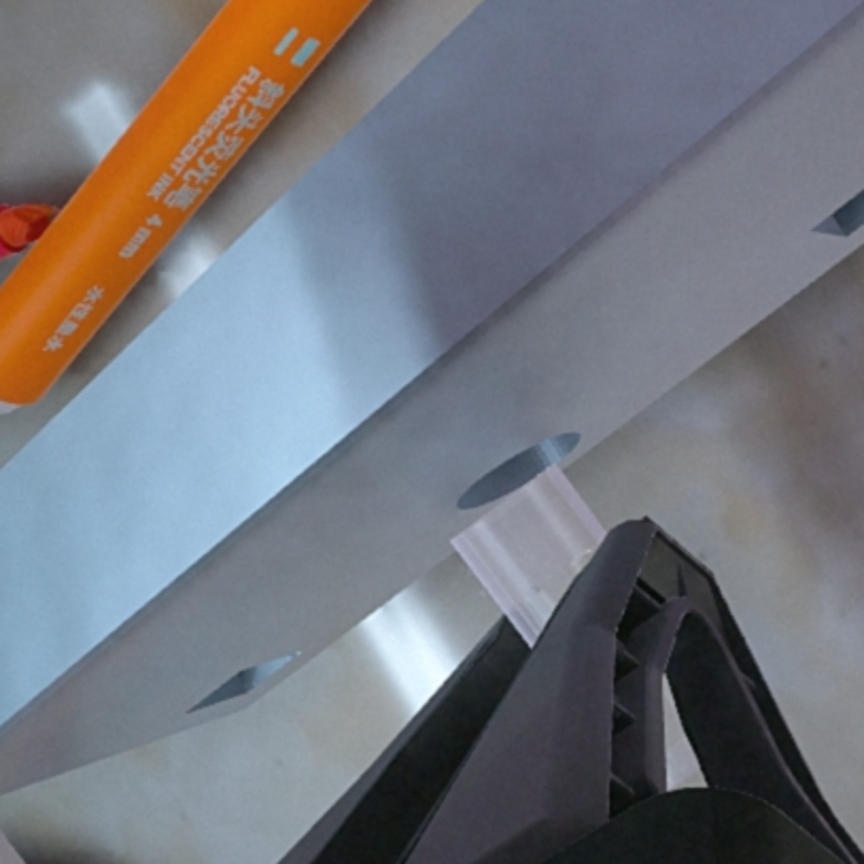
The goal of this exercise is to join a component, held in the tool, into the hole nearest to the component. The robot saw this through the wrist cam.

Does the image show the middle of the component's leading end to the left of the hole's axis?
yes

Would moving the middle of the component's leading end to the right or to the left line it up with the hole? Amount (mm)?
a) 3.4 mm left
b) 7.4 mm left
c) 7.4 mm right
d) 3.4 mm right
d

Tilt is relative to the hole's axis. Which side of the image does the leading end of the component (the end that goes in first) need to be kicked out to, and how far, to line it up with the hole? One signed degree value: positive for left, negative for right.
-6°

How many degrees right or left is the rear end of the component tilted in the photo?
6° right.

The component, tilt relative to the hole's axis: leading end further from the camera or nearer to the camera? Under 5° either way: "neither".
nearer

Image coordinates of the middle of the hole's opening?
(519, 471)

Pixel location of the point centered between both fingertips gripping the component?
(608, 604)

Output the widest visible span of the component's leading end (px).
131 px

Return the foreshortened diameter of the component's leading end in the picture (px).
2 px

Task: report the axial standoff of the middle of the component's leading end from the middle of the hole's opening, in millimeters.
2.4 mm

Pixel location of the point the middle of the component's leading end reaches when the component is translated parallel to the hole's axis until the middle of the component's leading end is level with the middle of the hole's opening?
(492, 484)
